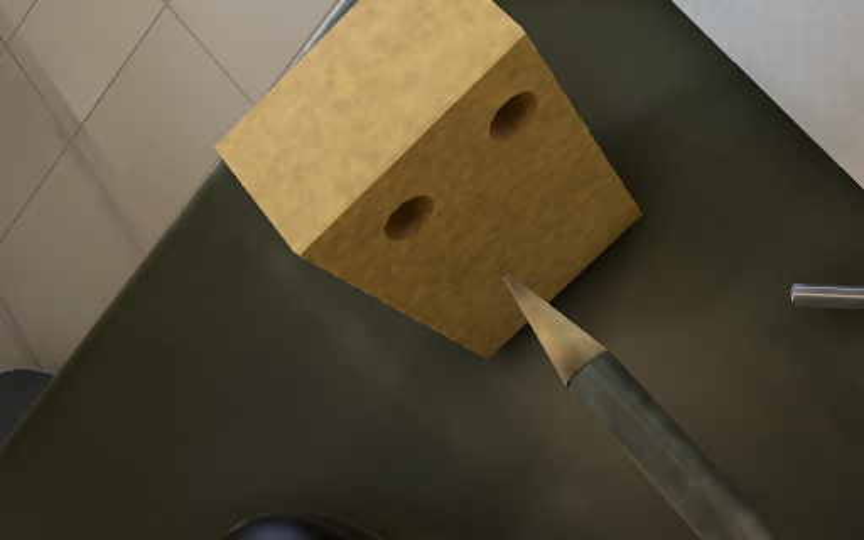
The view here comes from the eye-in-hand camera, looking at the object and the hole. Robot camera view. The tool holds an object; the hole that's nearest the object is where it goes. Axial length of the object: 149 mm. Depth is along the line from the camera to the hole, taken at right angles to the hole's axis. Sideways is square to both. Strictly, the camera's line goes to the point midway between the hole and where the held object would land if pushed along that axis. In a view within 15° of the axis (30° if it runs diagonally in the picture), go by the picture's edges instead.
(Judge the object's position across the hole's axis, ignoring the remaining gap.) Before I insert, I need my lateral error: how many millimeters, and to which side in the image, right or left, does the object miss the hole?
4.6 mm, right
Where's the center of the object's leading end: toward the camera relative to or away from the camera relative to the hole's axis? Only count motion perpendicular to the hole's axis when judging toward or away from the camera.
Away
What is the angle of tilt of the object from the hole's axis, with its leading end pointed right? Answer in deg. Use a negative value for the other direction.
0
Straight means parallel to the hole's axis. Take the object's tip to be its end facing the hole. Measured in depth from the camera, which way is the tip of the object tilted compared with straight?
Toward the camera
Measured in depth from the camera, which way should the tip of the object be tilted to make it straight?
Away from the camera
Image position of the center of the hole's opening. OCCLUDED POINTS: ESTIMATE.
(409, 218)
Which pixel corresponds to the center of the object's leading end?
(506, 275)
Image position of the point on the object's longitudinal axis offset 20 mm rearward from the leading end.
(610, 391)
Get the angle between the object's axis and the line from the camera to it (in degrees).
71 degrees
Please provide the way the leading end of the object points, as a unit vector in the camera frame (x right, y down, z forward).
[-0.61, -0.70, 0.37]
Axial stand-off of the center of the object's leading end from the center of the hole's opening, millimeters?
13.4 mm
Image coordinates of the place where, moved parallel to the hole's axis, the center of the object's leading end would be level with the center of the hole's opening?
(446, 209)
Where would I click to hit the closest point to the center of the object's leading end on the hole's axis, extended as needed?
(468, 287)
